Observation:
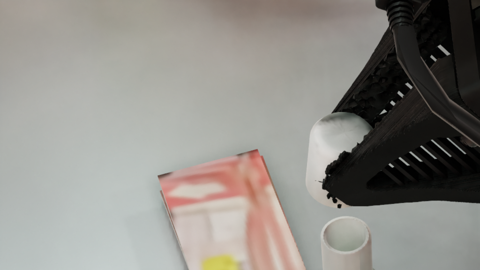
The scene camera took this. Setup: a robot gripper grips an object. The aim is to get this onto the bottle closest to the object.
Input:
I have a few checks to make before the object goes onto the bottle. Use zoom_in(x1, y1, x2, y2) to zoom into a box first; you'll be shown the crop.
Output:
zoom_in(280, 100, 450, 270)
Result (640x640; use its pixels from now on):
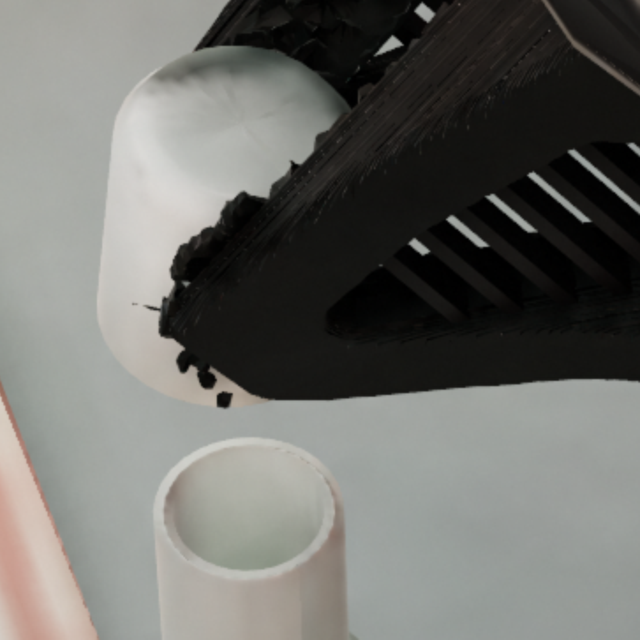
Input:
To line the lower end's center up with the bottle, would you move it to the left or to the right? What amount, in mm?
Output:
right, 1.8 mm
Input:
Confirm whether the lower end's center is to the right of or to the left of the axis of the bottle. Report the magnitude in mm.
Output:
left, 1.8 mm
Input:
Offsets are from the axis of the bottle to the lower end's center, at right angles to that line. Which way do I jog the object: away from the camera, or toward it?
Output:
toward
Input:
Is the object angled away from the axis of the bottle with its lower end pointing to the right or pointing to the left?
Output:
left
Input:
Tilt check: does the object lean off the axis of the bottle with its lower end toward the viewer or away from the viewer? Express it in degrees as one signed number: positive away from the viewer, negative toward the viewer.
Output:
+1
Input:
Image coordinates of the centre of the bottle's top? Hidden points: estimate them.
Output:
(248, 511)
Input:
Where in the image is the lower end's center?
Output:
(219, 312)
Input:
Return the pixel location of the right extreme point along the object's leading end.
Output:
(341, 314)
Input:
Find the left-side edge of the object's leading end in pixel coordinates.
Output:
(96, 310)
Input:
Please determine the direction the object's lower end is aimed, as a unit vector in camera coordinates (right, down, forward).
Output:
[-0.03, 0.66, 0.75]
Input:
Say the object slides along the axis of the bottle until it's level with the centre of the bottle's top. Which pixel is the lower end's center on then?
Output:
(229, 486)
